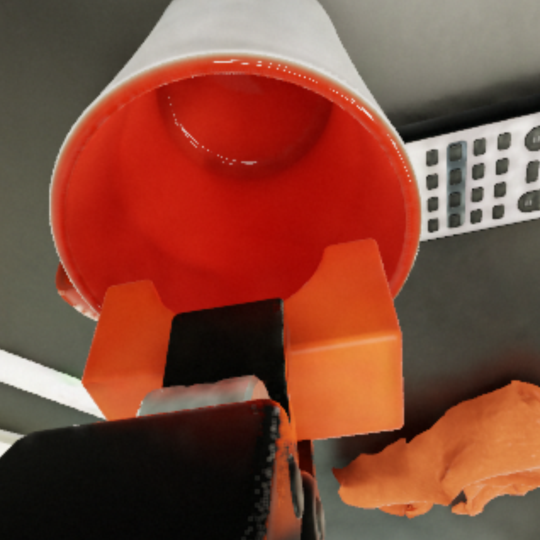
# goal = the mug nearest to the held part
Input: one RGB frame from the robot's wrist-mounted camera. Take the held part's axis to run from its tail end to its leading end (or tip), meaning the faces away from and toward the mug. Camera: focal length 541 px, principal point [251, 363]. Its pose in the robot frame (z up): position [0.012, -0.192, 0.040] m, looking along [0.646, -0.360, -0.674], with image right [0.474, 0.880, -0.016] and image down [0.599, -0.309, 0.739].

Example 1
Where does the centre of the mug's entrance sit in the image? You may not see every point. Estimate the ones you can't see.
[236, 252]
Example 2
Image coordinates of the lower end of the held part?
[249, 309]
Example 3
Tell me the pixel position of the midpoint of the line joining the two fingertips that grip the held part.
[253, 374]
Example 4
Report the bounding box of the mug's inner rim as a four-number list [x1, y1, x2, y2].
[62, 73, 407, 365]
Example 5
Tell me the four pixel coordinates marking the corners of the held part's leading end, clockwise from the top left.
[105, 284], [375, 234], [381, 332], [150, 368]
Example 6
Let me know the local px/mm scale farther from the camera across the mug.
3.3
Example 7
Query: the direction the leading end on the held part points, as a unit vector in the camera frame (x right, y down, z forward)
[0.00, -0.73, 0.68]
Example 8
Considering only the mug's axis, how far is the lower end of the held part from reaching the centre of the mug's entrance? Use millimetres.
14 mm
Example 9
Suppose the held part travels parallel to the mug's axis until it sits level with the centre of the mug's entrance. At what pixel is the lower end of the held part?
[250, 272]
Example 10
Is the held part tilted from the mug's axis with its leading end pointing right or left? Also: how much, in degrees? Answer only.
left, 1.0°
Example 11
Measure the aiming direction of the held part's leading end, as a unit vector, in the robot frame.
[0.00, -0.02, -1.00]
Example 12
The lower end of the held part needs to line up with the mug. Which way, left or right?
left
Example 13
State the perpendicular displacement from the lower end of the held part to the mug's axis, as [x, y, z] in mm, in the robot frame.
[-7.1, -0.4, 0.0]
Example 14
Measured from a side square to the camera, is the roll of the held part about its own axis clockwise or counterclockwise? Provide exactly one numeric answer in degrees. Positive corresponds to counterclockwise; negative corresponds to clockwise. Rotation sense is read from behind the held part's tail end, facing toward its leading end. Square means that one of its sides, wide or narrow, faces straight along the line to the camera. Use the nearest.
12.7
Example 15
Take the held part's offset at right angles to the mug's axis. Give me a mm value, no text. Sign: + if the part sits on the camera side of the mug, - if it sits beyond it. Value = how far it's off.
-6
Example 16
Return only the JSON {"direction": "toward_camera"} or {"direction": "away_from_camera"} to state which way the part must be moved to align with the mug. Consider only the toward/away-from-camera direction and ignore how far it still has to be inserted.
{"direction": "toward_camera"}
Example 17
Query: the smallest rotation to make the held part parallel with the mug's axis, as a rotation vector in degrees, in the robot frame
[1, 0, 0]
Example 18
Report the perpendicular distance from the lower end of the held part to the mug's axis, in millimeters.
7 mm
